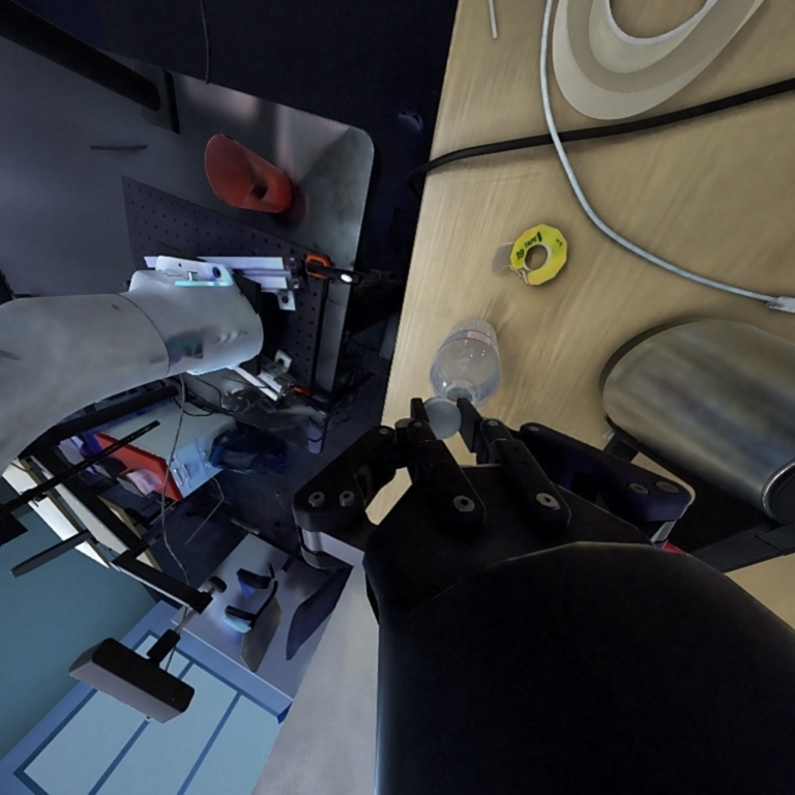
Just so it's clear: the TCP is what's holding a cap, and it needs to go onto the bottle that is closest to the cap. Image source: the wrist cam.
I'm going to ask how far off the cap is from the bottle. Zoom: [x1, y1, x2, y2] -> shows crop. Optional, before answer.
[390, 350, 510, 470]
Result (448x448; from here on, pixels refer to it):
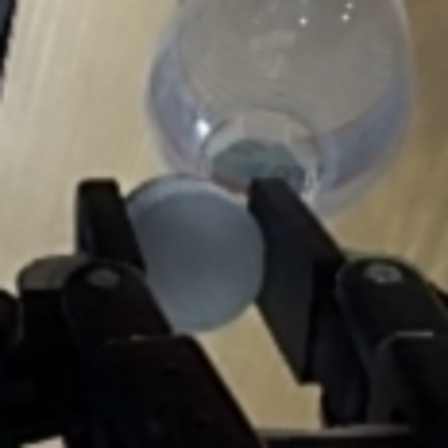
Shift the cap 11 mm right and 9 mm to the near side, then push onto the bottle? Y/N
No. Tilt the cap's back end 16° left and 19° to the far side, pivoting on its leading end. Then make that move, and push it straight on.
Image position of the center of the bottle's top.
(255, 184)
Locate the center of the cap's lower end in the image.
(178, 246)
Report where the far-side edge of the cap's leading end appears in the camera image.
(166, 317)
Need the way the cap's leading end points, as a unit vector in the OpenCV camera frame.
[-0.03, -0.21, 0.98]
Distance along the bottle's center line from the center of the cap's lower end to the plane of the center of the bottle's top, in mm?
16 mm
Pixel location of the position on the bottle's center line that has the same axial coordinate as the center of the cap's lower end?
(247, 221)
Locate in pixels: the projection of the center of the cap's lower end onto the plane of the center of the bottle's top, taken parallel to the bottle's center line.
(191, 208)
